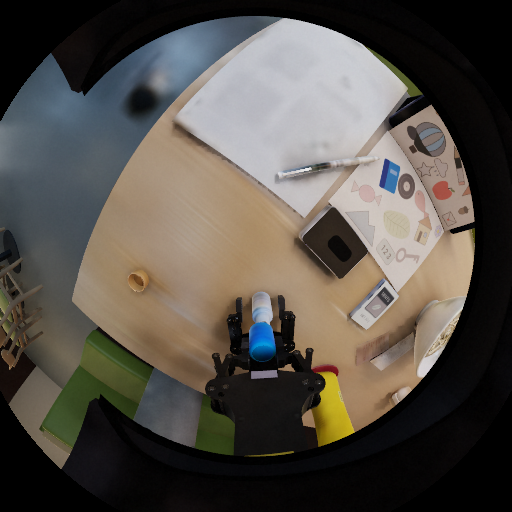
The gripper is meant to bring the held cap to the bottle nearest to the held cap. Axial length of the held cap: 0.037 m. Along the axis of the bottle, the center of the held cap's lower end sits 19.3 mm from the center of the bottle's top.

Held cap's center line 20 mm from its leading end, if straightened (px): (261, 344)

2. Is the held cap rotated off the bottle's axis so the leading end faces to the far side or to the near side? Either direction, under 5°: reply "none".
Far side

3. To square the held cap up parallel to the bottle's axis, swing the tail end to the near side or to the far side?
Far side
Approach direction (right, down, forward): [-0.02, -0.35, 0.94]
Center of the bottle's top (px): (263, 325)
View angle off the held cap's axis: 34°
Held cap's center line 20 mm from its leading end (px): (261, 342)
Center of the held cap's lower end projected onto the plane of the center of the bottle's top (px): (260, 321)

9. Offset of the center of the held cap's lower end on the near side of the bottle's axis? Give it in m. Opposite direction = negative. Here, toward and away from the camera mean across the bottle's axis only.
+0.0072
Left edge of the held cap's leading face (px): (249, 332)
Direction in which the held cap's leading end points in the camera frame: [-0.02, -0.21, 0.98]
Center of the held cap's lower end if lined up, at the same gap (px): (264, 336)
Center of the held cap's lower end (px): (261, 331)
